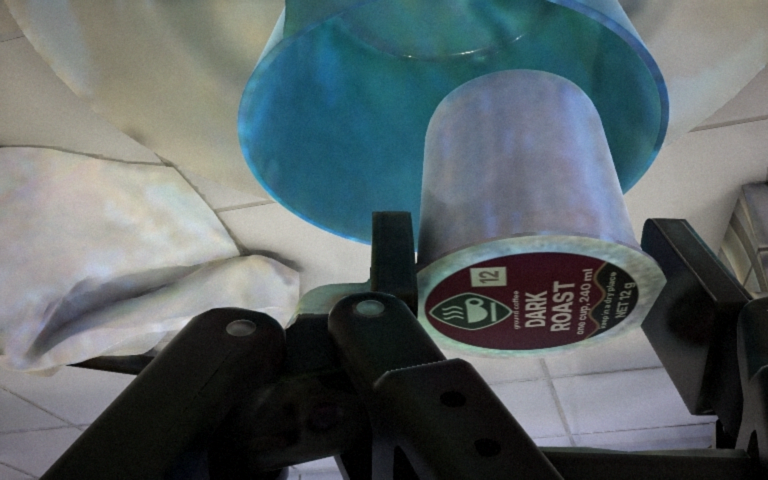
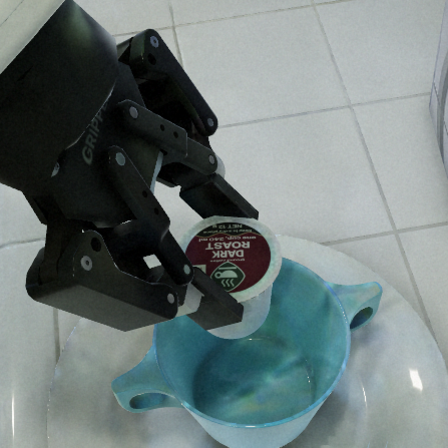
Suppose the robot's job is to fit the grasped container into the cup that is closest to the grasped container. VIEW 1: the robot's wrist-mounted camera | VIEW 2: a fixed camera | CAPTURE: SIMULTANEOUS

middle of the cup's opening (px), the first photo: (449, 147)
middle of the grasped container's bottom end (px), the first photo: (510, 120)
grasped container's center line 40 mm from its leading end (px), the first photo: (526, 279)
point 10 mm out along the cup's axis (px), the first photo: (451, 183)
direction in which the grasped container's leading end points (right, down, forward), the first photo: [0.00, -0.85, 0.53]
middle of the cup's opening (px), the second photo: (251, 334)
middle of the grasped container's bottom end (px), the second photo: (232, 309)
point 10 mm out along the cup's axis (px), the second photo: (250, 323)
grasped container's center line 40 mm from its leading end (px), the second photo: (227, 264)
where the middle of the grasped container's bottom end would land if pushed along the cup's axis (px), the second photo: (232, 310)
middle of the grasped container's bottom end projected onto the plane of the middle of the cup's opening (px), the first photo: (510, 118)
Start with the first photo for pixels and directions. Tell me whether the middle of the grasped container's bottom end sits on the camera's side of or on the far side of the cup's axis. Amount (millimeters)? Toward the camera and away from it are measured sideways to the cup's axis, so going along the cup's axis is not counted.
camera's side, 9 mm
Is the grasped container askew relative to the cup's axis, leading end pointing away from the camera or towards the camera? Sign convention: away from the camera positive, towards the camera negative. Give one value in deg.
+1
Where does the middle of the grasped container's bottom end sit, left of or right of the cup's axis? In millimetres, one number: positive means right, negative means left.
+14
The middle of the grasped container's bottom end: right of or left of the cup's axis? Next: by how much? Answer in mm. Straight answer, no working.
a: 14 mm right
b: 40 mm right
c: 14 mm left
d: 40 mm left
a
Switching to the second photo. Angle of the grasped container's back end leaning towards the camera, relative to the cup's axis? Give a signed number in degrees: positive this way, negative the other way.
-1
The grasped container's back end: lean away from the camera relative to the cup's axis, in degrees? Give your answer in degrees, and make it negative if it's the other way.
+1
